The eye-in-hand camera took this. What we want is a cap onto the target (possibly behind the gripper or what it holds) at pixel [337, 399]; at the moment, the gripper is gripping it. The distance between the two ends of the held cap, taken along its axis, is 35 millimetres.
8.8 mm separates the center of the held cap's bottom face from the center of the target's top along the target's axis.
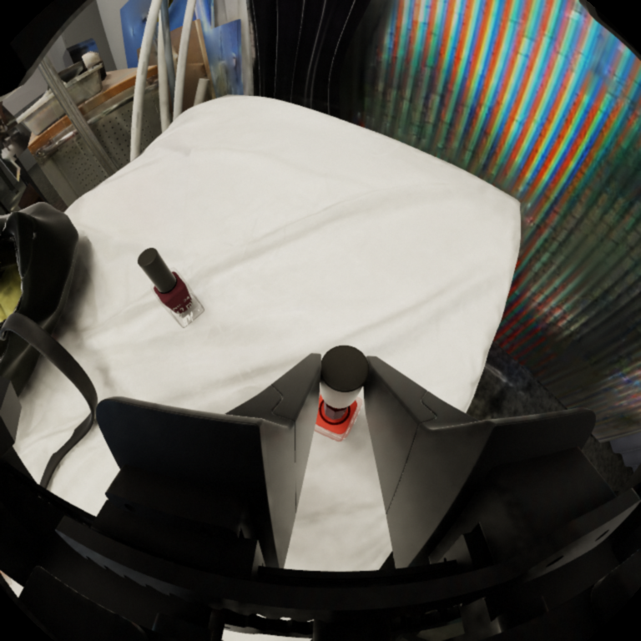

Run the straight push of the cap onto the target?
Not yet. Move the cap 2 mm down in the image. Then slide it straight on.
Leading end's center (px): (339, 390)
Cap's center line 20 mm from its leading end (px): (342, 378)
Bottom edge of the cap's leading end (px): (339, 408)
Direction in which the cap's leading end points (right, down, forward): [0.01, 0.45, 0.89]
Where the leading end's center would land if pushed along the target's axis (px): (338, 394)
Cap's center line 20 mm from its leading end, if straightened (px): (342, 378)
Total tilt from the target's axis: 0.6°
